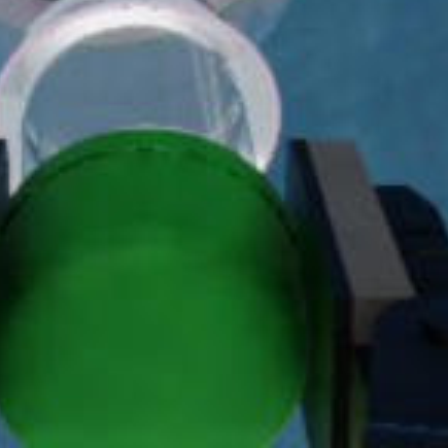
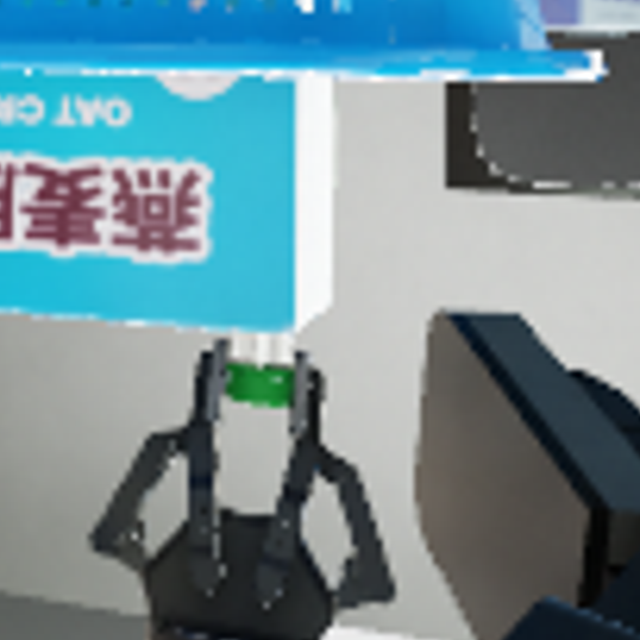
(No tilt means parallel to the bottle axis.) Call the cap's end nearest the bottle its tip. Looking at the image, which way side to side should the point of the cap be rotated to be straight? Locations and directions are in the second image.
Left
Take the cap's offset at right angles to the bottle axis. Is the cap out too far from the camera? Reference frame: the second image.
Yes
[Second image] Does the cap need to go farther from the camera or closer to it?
Closer to the camera, by 2.4 mm.
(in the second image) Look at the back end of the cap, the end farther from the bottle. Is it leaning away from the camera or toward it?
Toward it
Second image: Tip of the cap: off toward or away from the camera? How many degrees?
Away, 5°
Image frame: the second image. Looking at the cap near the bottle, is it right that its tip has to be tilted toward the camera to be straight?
Yes
